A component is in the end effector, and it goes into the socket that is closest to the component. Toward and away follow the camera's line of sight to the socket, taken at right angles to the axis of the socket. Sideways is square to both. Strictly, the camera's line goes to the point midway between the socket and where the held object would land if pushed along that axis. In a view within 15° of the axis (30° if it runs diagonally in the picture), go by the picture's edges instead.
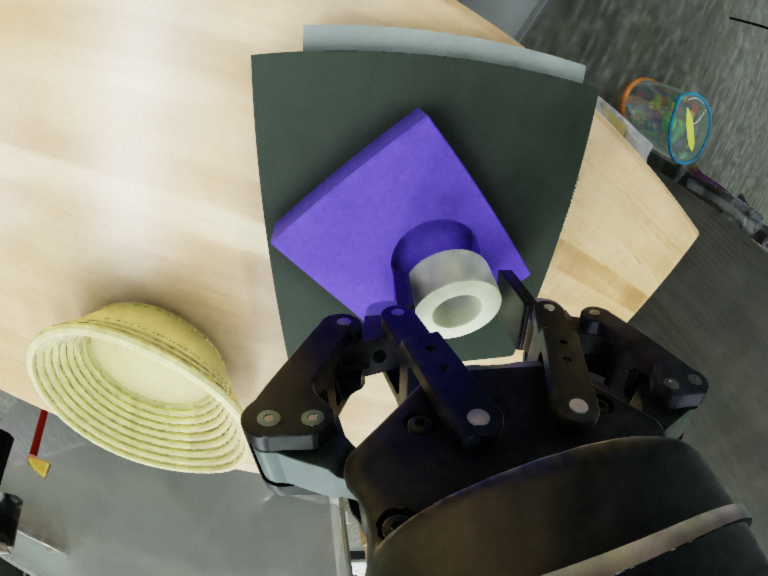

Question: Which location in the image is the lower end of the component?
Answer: [447, 281]
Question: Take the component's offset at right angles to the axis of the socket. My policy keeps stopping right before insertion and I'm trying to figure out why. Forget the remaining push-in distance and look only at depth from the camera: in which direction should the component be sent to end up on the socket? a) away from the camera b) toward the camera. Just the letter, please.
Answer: b
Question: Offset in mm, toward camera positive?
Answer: -8.2 mm
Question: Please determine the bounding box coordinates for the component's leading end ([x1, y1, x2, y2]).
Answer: [403, 248, 488, 308]
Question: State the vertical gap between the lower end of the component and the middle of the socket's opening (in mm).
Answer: 8.1
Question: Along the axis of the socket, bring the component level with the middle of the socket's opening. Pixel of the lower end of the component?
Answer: [443, 271]
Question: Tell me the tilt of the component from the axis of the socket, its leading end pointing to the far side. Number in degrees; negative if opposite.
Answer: -9.4
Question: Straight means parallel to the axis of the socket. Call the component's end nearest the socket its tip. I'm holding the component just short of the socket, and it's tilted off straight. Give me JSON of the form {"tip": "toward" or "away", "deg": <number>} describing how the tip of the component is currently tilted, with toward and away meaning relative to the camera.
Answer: {"tip": "toward", "deg": 9.4}
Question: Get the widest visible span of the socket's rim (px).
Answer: 92
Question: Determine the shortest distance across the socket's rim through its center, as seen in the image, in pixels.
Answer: 74
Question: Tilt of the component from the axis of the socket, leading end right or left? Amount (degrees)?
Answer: 3.8 degrees right
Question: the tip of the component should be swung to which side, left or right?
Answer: left
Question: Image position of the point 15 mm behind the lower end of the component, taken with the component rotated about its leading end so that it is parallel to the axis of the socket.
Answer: [455, 300]
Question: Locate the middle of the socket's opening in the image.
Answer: [436, 260]
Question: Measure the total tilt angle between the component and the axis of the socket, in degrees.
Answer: 10.1
